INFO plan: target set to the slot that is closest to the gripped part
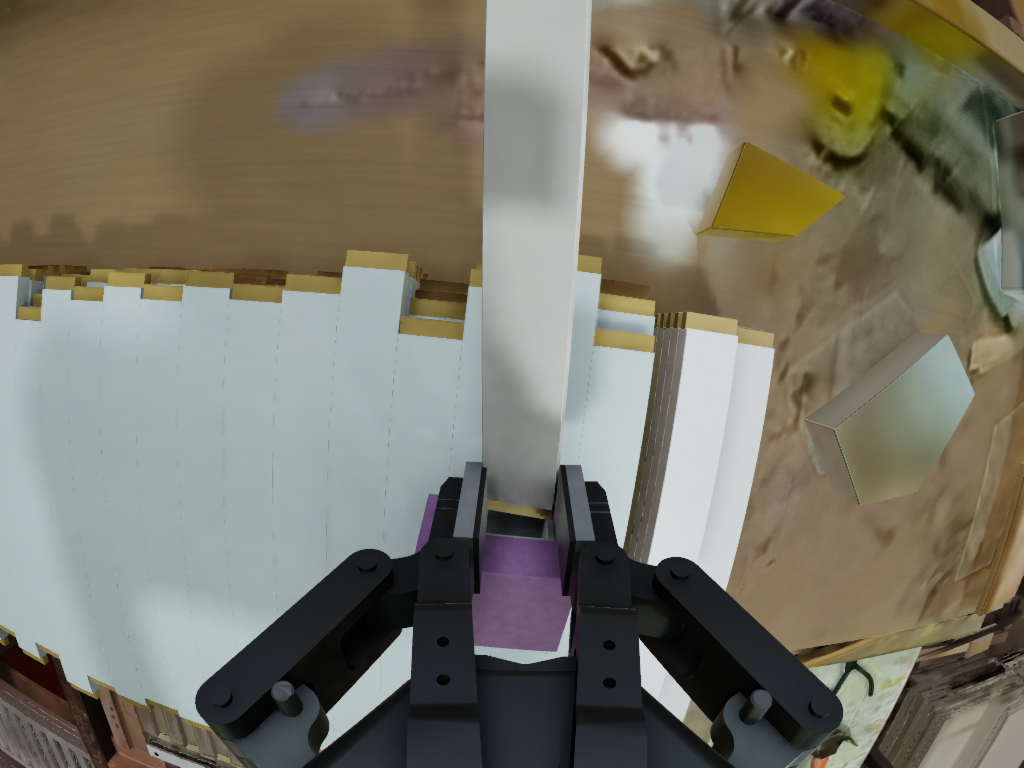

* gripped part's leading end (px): (519, 510)
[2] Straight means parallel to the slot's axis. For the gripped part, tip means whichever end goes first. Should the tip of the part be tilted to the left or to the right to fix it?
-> The tip should be tilted to the left.
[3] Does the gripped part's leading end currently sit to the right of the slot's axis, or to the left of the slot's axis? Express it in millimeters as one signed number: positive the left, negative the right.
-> -2.8
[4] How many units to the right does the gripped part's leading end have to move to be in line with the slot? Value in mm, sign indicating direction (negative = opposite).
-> -2.8
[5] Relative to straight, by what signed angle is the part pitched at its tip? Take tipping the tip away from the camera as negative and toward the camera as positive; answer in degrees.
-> -3°
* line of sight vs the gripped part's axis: 46°
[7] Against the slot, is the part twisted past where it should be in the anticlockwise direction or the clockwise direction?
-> clockwise
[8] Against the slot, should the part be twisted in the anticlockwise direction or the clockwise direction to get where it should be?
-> anticlockwise
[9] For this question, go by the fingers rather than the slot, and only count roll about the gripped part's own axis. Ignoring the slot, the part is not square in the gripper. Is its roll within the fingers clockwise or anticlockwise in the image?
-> Clockwise
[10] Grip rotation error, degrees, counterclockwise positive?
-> -12°
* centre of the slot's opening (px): (509, 522)
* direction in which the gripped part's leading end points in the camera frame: [-0.03, 0.87, 0.50]
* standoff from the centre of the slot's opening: 6.0 mm
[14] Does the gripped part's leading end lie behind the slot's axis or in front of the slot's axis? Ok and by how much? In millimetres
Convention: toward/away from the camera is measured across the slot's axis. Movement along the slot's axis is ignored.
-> in front, 0.1 mm
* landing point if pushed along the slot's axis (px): (517, 523)
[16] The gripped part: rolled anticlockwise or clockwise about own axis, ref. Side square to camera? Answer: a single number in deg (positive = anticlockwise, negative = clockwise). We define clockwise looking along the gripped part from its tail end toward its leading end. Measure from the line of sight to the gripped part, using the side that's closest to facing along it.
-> -10
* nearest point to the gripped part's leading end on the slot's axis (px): (511, 508)
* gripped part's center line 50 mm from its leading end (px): (525, 377)
